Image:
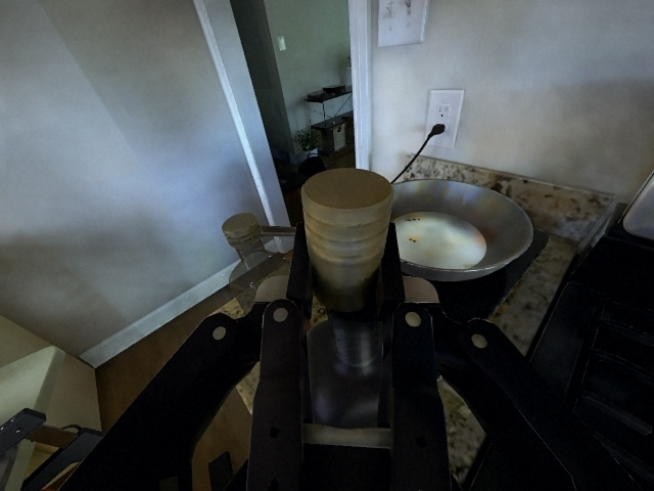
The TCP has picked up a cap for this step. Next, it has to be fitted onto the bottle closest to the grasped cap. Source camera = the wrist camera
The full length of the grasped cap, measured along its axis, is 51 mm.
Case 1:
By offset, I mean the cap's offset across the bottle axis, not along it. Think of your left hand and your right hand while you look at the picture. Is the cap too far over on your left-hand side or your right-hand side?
It's too far over on the left-hand side.
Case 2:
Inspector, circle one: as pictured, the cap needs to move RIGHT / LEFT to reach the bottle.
Right
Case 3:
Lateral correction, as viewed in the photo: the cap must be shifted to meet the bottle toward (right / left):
Right
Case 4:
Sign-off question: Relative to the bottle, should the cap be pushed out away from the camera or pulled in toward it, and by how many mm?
Out away from the camera, 2.3 mm
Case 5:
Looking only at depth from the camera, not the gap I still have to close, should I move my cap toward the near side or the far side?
Toward the far side.
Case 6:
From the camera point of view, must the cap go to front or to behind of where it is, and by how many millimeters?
To behind, 2.3 mm
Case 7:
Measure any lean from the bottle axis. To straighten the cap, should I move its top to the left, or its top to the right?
Top to the left
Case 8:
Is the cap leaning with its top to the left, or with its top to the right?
Top to the right
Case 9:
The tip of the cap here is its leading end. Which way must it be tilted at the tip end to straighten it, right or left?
right
